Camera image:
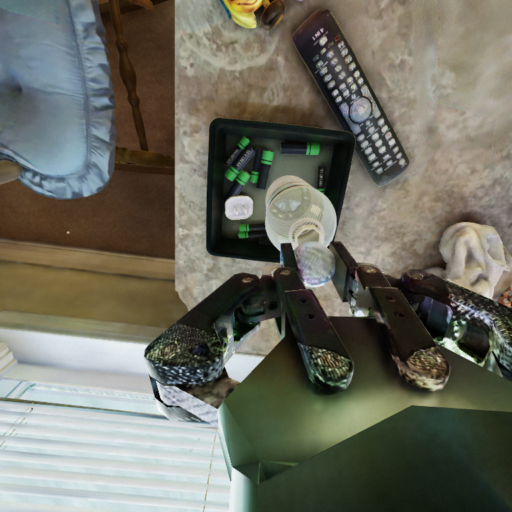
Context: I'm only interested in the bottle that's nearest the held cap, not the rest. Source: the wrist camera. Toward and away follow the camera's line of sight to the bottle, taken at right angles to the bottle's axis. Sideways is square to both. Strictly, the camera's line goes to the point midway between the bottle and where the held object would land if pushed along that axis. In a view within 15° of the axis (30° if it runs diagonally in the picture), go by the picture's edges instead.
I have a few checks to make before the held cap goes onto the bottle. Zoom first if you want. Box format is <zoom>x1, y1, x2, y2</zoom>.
<zoom>260, 210, 360, 310</zoom>
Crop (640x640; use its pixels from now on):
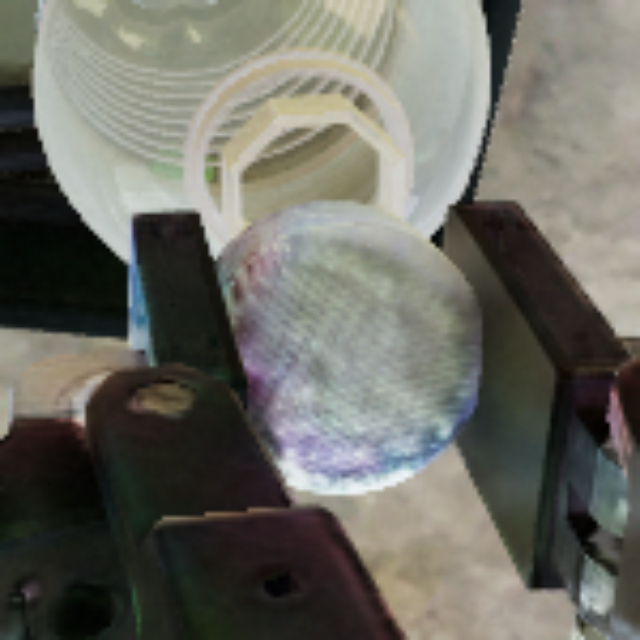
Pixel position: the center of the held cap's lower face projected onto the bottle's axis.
[370, 306]
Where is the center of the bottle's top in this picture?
[315, 197]
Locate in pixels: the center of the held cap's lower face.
[324, 335]
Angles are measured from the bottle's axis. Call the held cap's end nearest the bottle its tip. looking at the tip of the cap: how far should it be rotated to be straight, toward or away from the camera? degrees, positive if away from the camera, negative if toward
-8°
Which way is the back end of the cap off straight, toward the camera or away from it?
Toward the camera, by 8°.
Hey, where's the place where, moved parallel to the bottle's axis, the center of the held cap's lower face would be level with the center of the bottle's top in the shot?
[277, 222]
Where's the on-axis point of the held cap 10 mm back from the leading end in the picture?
[345, 362]
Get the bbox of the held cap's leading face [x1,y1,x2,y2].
[188, 200, 462, 464]
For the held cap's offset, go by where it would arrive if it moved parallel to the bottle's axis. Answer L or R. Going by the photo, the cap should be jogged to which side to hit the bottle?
R
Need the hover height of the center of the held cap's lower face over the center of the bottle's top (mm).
32.9 mm
